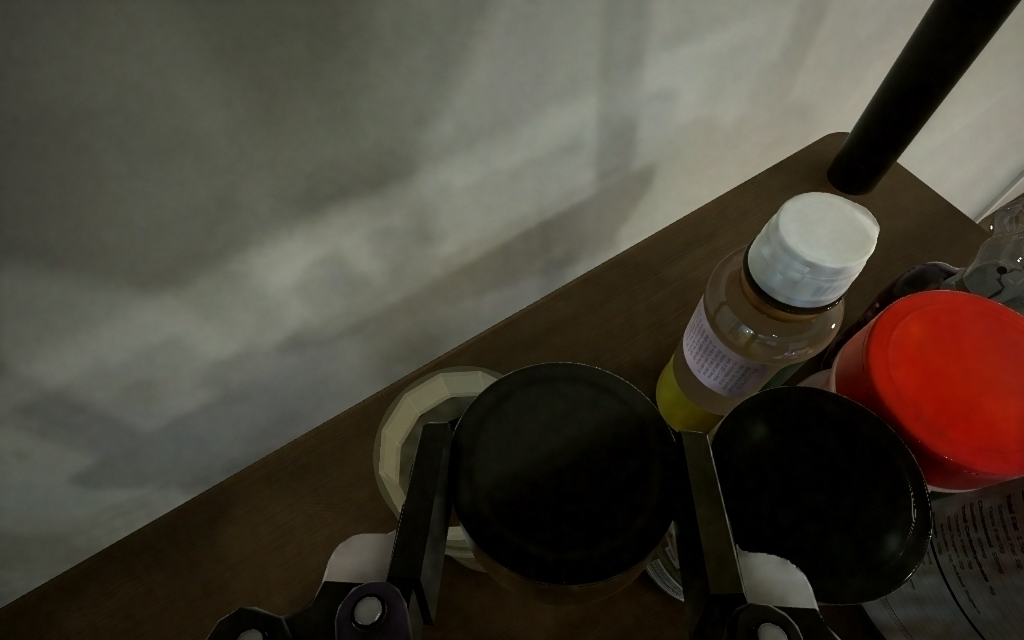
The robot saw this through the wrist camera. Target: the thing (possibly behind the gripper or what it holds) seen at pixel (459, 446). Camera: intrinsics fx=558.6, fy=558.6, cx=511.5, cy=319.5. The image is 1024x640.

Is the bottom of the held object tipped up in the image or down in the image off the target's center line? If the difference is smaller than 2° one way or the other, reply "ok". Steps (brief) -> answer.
Bottom at (560, 492)
20 mm back along its center line: (562, 461)
If it were straight, that would be at (562, 476)
The difference has a component of 15.6 px up in the image
At about 4.35 px/mm, that's 15.6 / 4.35 = 3.6 mm
Its back end leans asin(3.6 / 20) = 10° that way, so its bottom points down in the image
Answer: down
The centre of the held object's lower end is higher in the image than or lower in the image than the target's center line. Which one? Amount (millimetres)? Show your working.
Bottom at (560, 492), target at (459, 446)
Gap along the axis ≈ 8.3 mm
Pushed straight on, it lands at (559, 498)
Its miss has a component of 52.6 px down in the image
Scale that way ≈ 3.58 px/mm
Offset = 52.6 / 3.58 = 14.7 mm
Answer: 14.7 mm lower
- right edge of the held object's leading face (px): (664, 492)
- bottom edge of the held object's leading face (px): (565, 606)
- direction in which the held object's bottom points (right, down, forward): [0.04, 0.61, 0.79]
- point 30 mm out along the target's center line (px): (442, 415)
